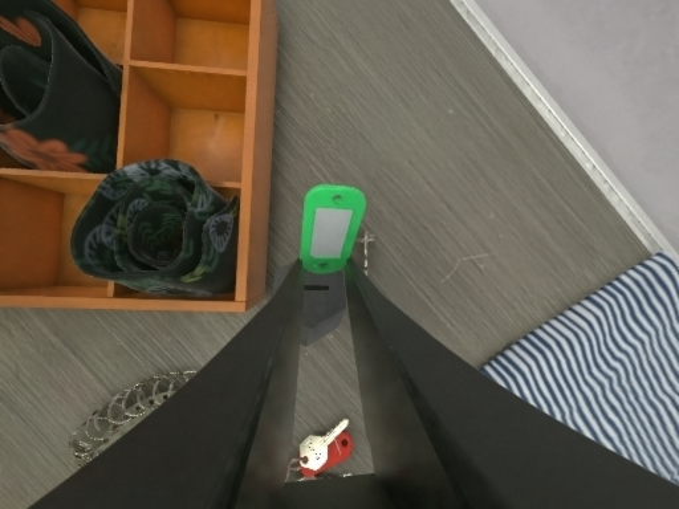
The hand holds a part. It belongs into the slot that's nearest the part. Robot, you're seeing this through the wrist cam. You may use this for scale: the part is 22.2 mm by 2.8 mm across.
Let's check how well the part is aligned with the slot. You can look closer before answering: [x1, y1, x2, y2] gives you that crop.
[230, 160, 410, 340]
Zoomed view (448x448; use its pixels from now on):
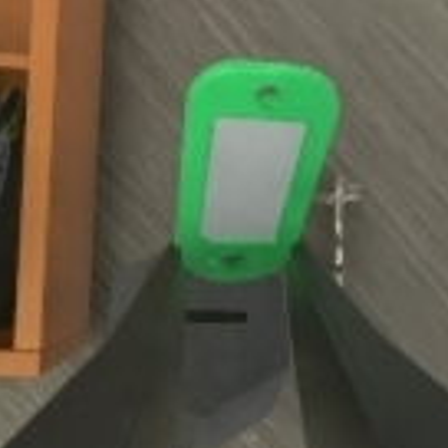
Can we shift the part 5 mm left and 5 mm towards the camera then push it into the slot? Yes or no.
No. That move goes the wrong way. Move the part 5 mm left and 5 mm away from the camera. Then slide it straight in.
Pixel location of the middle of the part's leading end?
(229, 277)
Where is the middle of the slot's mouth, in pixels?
(199, 316)
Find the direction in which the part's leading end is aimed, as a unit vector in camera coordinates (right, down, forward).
[-0.17, 0.63, 0.76]
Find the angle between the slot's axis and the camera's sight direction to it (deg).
30
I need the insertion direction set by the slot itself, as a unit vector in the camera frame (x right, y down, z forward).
[-0.16, 0.61, 0.78]
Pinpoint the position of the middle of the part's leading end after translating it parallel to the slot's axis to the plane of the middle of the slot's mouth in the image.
(217, 338)
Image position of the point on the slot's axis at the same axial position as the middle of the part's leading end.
(207, 252)
